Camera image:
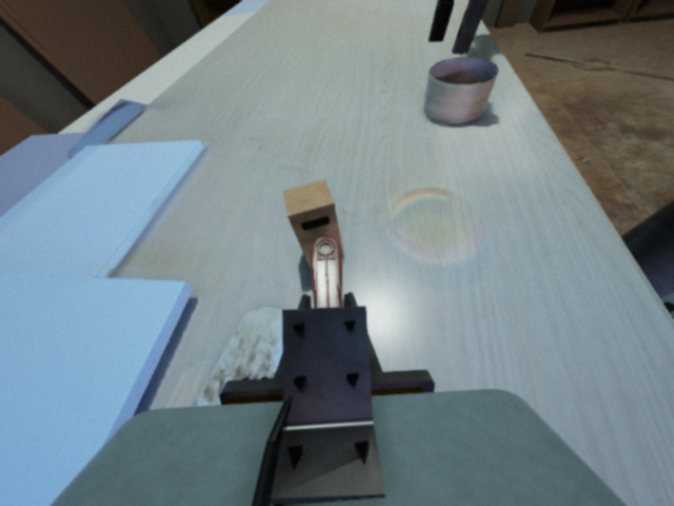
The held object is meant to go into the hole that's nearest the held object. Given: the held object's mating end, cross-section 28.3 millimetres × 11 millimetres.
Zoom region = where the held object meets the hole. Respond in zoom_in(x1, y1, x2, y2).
zoom_in(250, 180, 410, 340)
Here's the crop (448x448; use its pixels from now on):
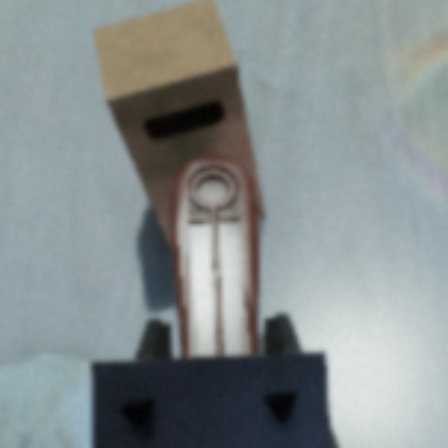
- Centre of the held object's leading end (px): (211, 160)
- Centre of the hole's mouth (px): (185, 121)
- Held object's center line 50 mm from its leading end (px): (217, 294)
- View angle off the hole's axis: 47°
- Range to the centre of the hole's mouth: 24.5 cm
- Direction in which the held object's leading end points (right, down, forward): [-0.06, -0.86, 0.50]
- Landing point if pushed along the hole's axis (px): (199, 118)
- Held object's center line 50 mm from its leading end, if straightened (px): (247, 283)
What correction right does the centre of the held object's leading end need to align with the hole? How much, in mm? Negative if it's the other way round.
-5.4
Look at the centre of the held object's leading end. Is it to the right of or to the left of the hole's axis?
Right
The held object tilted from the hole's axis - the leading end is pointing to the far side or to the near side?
Near side
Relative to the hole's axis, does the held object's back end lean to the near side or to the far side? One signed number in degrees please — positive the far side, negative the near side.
4
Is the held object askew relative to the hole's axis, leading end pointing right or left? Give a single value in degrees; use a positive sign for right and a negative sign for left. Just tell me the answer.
11
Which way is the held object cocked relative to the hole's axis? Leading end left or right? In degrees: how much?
Right, 11°
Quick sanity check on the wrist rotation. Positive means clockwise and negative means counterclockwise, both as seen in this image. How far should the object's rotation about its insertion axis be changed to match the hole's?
-7°
